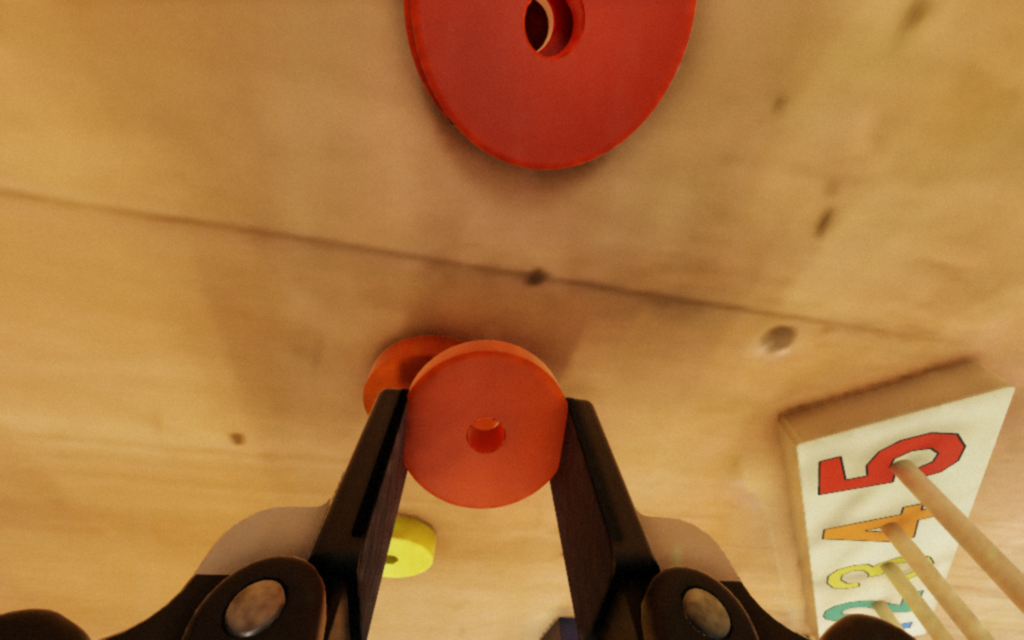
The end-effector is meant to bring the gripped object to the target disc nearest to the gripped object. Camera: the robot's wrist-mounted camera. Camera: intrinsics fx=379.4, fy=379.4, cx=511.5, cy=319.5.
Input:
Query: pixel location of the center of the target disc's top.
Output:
(432, 409)
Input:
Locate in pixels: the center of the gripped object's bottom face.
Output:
(485, 414)
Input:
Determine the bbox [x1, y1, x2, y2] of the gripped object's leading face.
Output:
[404, 339, 562, 483]
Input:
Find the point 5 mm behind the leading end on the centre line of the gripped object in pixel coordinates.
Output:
(485, 425)
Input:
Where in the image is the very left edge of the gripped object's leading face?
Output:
(404, 406)
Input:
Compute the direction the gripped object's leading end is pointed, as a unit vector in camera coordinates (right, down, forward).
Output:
[-0.09, -0.23, 0.97]
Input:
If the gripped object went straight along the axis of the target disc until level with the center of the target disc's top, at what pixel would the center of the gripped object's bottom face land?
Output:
(487, 376)
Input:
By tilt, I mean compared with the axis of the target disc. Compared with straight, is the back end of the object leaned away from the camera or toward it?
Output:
Toward the camera
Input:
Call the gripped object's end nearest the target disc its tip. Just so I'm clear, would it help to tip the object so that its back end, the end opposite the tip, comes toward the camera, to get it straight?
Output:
No
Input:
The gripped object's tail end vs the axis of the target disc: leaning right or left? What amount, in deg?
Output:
1° right
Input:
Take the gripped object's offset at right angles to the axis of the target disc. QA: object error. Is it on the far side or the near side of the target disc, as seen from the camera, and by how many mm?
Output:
Near side, 14.6 mm
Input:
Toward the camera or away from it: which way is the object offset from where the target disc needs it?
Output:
Toward
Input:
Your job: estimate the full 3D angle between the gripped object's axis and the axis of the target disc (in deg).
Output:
22
